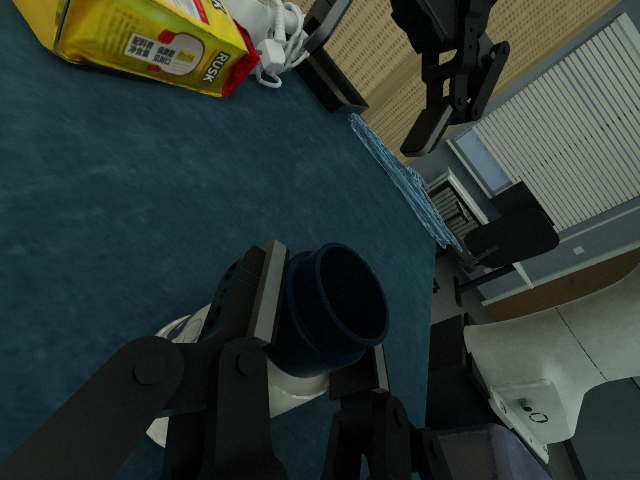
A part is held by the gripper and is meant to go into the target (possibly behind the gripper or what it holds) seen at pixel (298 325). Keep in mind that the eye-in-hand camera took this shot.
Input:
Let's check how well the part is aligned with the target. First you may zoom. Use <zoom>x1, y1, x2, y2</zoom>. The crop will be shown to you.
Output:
<zoom>130, 230, 380, 480</zoom>
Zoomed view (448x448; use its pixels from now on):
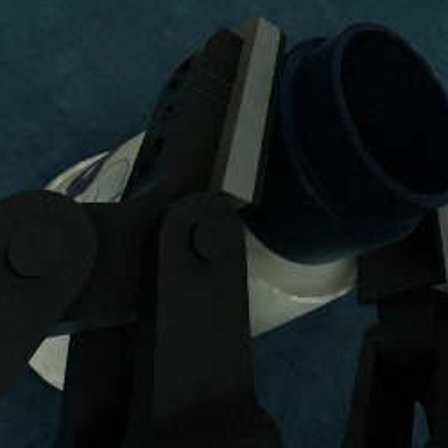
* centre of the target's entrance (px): x=302, y=171
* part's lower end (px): x=296, y=162
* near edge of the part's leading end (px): x=224, y=200
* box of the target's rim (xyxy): [204, 71, 379, 297]
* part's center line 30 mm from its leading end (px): x=400, y=108
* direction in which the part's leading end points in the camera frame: [-0.68, 0.49, 0.54]
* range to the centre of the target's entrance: 11.8 cm
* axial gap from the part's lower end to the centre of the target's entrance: 5 mm
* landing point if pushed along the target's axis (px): x=282, y=170
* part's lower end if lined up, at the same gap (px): x=316, y=163
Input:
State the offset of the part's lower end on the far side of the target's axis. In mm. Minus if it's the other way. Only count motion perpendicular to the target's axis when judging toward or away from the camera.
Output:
-5
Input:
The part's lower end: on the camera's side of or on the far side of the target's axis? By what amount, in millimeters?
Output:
camera's side, 5 mm
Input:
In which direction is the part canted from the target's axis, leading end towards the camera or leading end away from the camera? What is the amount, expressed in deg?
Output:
away, 0.3°
